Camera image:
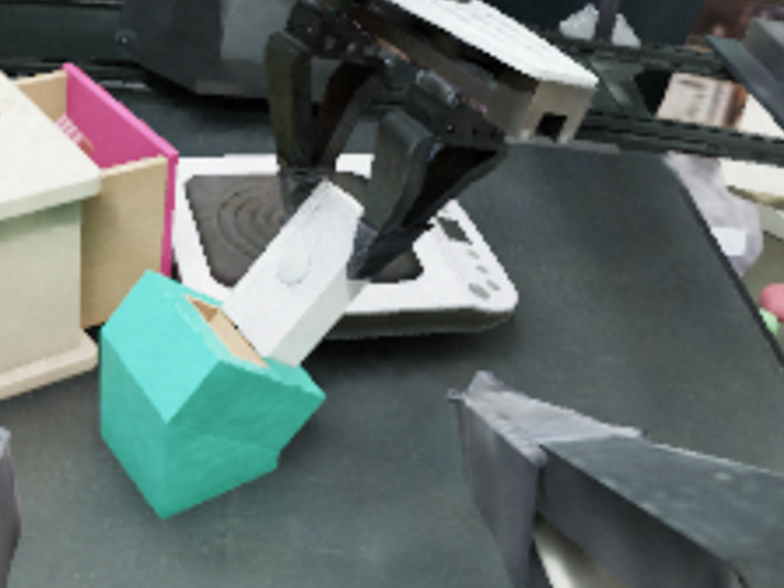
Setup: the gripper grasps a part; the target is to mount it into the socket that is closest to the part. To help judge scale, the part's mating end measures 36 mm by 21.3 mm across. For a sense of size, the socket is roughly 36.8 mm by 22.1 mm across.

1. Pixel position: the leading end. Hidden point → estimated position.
(256, 338)

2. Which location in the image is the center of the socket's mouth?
(226, 330)

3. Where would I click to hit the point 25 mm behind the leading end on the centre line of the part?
(293, 294)

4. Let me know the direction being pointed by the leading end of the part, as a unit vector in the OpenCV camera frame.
[-0.62, 0.75, 0.25]

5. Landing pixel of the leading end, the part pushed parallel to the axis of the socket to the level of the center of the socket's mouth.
(254, 340)

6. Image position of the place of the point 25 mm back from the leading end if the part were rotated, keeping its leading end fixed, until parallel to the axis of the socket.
(293, 293)

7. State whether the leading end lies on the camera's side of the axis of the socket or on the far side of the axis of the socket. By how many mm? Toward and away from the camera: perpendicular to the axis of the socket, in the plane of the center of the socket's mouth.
Hard to tell from this view: probably between 2.0 mm to the far side and 26.0 mm to the far side. A closer look or another angle would help.

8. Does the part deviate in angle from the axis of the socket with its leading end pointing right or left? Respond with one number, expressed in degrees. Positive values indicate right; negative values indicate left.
-0.7

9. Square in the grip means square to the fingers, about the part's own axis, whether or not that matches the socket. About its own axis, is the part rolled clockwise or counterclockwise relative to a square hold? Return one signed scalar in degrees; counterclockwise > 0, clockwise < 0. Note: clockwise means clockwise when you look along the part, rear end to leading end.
0.0
